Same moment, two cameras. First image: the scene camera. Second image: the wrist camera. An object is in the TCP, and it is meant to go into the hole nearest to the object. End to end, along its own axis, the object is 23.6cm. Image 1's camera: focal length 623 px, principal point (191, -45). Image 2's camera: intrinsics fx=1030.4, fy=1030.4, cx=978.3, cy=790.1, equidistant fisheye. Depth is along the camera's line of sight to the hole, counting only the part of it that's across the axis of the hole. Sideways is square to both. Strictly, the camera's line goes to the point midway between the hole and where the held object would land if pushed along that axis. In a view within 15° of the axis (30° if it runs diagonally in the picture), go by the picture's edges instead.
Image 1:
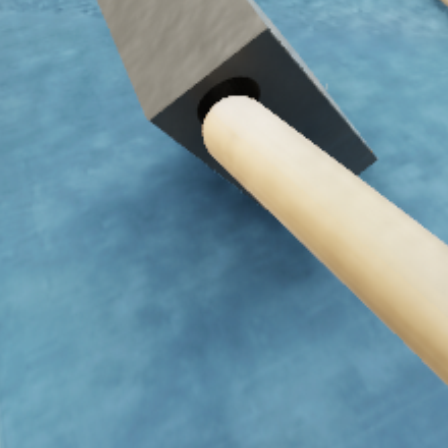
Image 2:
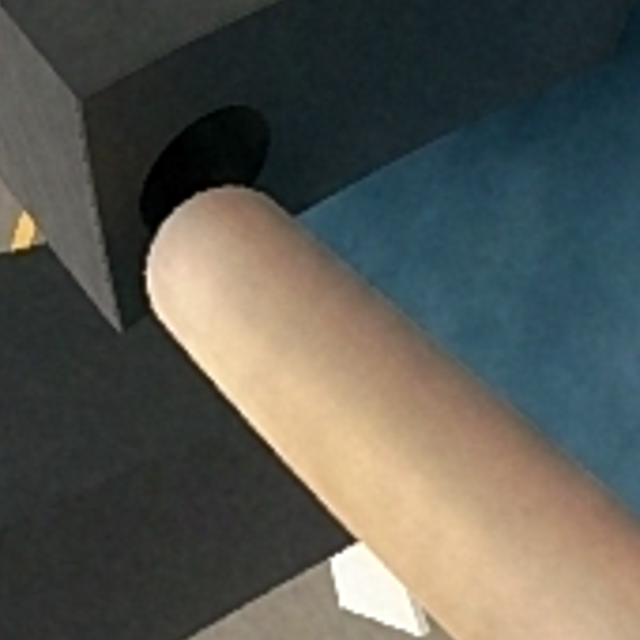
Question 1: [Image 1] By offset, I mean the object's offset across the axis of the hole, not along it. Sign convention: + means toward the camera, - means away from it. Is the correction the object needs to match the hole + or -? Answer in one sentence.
The correction is -.
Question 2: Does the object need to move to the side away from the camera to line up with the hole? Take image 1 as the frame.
Yes
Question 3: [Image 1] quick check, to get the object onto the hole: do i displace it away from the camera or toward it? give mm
away from the camera, 3.9 mm
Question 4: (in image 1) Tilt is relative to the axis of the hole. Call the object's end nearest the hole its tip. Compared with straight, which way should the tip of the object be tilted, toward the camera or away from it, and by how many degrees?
Toward the camera, 8°
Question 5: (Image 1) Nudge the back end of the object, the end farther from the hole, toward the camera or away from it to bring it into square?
Away from it
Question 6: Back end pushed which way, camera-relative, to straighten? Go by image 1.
Away from the camera.
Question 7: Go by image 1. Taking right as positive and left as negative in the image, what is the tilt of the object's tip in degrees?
-14°
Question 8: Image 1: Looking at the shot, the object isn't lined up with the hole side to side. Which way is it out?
Left
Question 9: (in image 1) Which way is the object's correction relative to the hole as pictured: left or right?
Right
